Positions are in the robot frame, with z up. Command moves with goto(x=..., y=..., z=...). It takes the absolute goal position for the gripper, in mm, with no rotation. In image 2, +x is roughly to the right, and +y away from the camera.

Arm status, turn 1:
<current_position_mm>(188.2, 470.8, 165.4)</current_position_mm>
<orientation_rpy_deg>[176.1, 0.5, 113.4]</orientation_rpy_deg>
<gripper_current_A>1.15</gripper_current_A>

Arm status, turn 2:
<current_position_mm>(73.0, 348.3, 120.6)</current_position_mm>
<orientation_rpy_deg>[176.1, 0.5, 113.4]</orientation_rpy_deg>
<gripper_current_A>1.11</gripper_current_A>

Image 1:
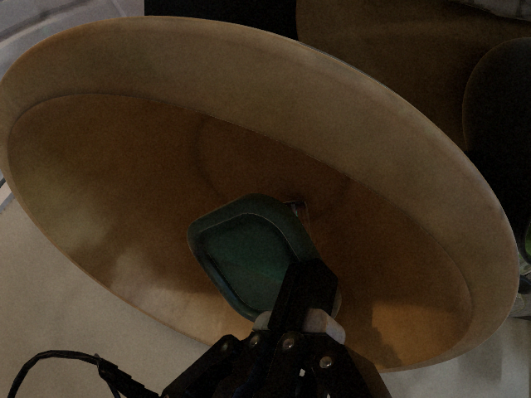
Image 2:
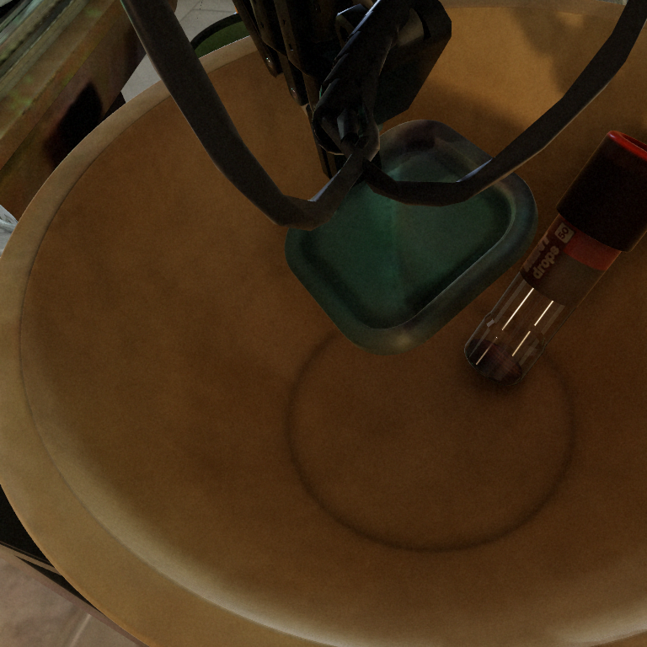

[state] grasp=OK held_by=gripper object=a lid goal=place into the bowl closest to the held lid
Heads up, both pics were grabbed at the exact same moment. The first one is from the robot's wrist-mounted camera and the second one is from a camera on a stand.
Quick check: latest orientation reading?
[176.1, 0.5, 113.4]

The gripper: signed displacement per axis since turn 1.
(-115.2, -122.5, -44.8)

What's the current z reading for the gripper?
120.6
